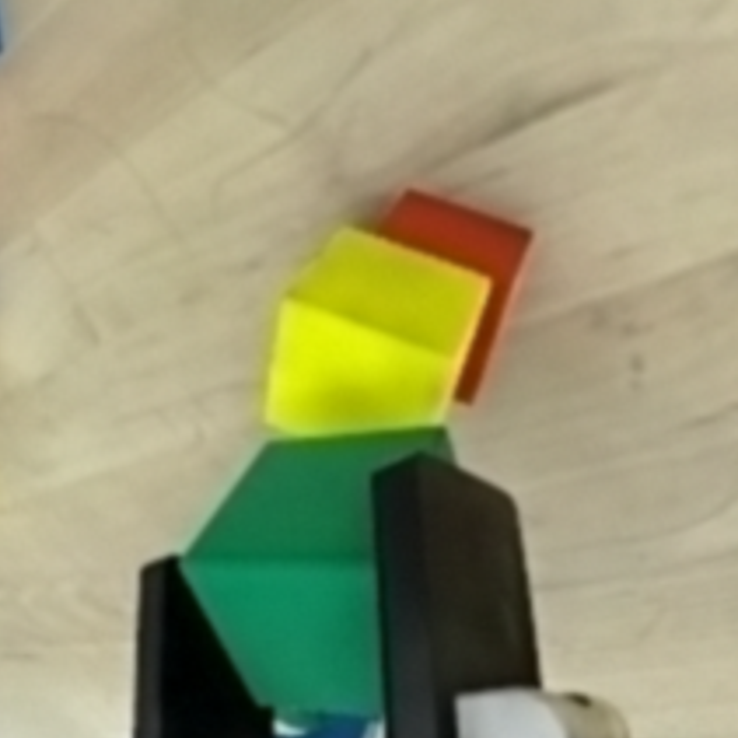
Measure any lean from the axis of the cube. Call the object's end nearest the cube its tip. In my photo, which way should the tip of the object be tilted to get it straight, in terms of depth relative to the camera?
Toward the camera

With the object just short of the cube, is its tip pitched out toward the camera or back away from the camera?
Back away from the camera

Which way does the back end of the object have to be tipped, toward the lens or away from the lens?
Away from the lens

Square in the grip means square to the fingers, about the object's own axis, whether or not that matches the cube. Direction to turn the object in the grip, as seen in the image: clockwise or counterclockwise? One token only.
counterclockwise

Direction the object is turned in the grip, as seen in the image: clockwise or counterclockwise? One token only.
clockwise

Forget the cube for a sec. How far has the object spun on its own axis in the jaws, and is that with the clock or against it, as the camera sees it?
19 degrees with the clock

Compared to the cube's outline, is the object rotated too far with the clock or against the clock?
against

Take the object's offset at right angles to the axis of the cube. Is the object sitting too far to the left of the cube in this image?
No

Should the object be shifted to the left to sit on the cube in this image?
Yes

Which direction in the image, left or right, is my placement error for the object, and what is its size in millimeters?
Right, 13 mm

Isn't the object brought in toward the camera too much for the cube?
No
